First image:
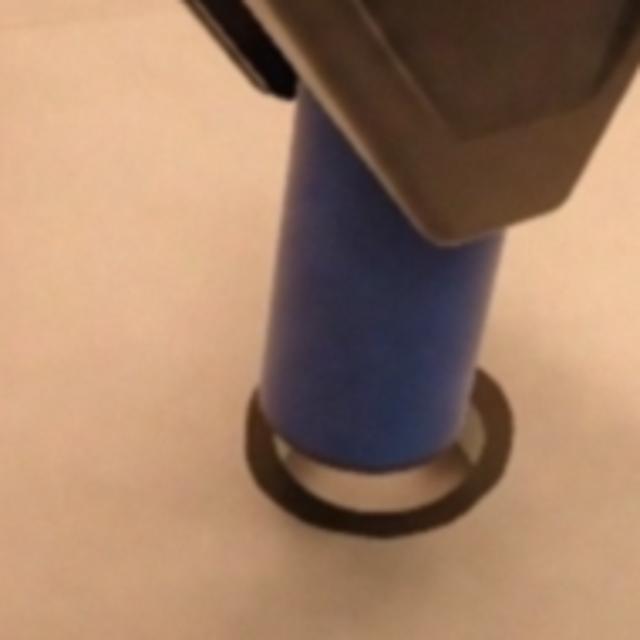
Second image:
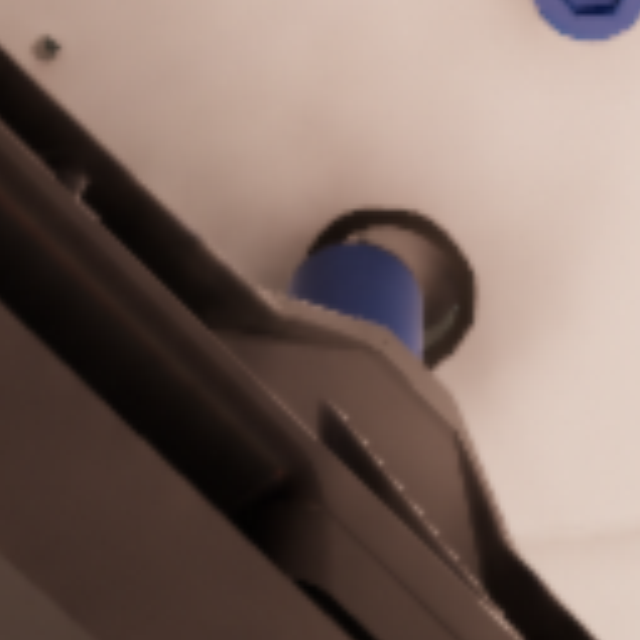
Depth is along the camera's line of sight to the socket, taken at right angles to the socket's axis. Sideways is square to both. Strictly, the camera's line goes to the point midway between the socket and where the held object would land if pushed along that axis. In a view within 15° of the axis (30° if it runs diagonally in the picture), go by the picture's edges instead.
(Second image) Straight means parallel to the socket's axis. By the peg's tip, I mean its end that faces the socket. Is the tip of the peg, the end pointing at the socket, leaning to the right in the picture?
No
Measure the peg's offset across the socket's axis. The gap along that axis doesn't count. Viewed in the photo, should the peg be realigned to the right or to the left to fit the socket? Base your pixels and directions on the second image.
Right
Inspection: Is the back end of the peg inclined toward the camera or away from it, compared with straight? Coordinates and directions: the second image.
The back end is inclined 4° away from the camera.
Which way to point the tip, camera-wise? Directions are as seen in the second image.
Away from the camera.
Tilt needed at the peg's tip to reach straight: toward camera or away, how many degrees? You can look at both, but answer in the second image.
Away, 4°
